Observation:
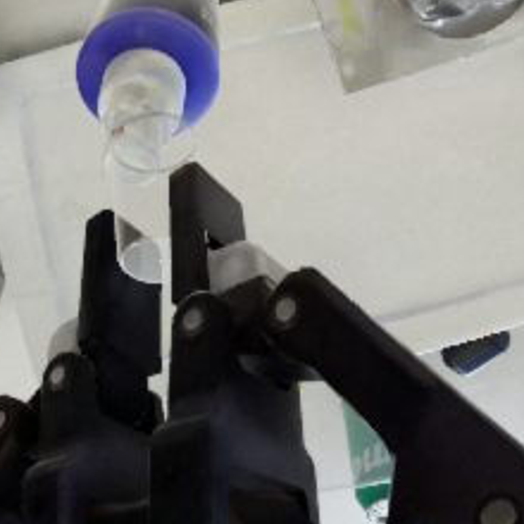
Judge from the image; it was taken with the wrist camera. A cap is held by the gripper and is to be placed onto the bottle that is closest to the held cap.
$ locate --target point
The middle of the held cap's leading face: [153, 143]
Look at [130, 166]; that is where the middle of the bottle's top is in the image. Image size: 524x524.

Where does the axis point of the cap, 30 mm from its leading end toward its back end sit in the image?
[162, 236]
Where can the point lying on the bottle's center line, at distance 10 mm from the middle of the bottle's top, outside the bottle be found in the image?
[125, 188]
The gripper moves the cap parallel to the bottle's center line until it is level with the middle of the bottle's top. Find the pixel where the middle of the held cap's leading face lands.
[155, 134]
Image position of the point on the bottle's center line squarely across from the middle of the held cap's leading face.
[128, 175]
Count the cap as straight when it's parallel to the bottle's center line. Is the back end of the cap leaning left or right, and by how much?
Right, 10°
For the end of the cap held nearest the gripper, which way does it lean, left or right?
right
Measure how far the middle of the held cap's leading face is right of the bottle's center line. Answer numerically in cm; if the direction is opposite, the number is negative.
0.52
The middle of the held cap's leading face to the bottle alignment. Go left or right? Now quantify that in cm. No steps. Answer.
Left, 0.52 cm
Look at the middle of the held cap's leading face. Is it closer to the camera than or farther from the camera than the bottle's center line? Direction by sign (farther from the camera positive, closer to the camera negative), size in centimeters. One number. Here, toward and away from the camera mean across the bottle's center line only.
-1.19
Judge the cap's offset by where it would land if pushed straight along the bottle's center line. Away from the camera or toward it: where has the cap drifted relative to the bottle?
Toward it
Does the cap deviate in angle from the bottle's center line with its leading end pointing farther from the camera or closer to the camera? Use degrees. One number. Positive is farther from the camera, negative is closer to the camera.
-12
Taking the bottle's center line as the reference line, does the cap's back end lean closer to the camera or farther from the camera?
Farther
